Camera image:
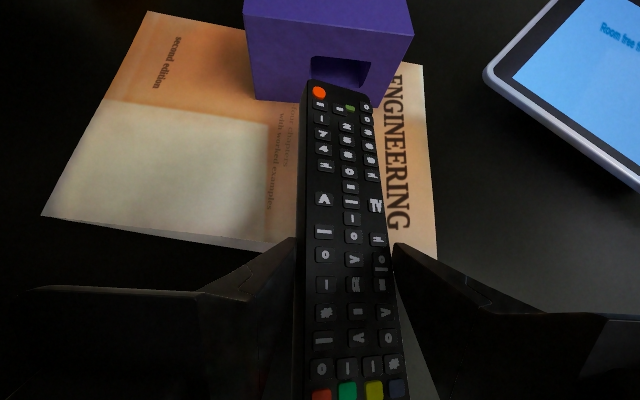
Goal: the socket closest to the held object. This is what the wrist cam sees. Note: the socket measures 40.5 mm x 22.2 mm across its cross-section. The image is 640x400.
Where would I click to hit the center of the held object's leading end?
(333, 97)
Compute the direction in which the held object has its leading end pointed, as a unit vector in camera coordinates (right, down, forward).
[-0.02, -0.94, 0.35]
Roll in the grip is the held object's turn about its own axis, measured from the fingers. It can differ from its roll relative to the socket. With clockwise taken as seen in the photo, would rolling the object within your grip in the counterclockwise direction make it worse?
No
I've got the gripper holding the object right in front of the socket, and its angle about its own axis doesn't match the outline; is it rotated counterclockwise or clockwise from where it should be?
It's rotated 13° clockwise from where it should be.
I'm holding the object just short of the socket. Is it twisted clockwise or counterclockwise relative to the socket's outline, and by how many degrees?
Clockwise, 13 degrees.
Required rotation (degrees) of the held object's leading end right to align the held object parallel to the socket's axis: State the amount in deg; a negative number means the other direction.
-1
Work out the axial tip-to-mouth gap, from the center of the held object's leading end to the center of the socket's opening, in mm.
33.6 mm
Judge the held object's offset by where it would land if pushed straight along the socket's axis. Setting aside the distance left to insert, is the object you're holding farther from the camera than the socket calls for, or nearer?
Nearer
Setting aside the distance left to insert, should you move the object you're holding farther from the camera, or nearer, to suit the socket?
Farther
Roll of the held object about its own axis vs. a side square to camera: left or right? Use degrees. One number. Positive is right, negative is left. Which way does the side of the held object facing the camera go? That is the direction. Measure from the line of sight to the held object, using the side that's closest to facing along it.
26
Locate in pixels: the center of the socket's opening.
(338, 73)
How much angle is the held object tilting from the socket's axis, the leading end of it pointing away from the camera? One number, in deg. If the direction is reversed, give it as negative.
-1
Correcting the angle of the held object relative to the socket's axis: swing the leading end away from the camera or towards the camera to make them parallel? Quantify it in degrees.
away, 1°
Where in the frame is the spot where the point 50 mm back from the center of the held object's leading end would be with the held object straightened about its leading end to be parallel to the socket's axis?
(338, 172)
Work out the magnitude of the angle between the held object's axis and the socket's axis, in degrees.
1°
